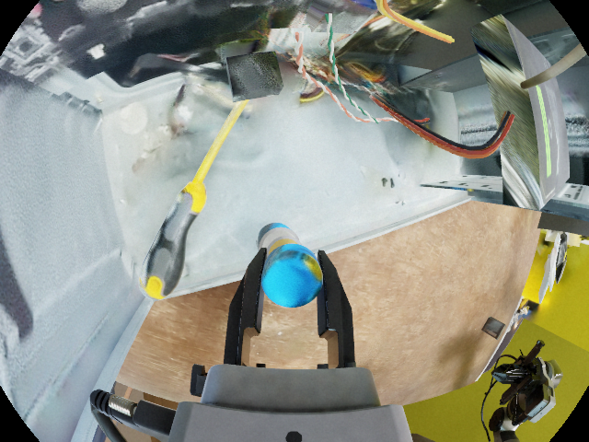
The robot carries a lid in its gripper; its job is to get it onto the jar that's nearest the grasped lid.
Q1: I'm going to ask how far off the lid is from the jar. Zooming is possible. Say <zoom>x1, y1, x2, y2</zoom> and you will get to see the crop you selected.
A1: <zoom>260, 210, 360, 310</zoom>
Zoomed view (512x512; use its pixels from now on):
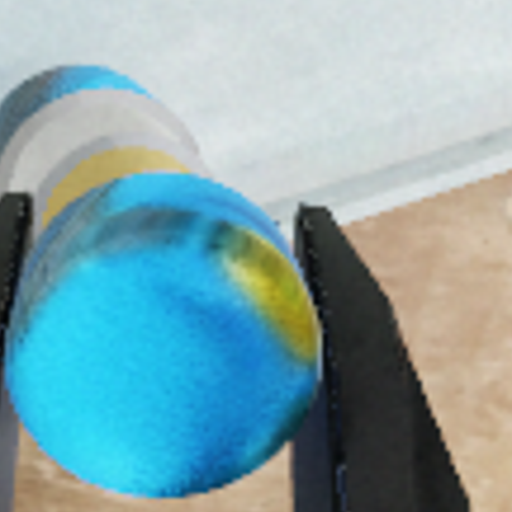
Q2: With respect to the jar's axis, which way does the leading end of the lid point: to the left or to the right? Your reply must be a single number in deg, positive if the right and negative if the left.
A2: 14
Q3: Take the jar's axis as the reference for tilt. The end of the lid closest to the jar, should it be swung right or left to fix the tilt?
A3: It should be swung left.
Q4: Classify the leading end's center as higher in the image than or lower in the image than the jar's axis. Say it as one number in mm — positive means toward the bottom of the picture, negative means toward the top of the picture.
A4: 2.9
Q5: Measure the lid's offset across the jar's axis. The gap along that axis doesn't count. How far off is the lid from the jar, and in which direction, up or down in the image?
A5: 2.9 mm down
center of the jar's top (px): (127, 230)
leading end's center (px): (161, 305)
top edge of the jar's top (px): (126, 130)
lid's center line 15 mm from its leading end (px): (163, 357)
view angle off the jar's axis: 22 deg
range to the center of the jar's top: 15.8 cm
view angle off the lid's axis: 22 deg
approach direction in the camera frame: [-0.26, -0.17, 0.95]
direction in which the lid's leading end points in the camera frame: [-0.03, -0.17, 0.98]
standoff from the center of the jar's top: 19.7 mm
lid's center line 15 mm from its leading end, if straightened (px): (196, 355)
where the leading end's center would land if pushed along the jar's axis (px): (123, 251)
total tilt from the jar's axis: 14 deg
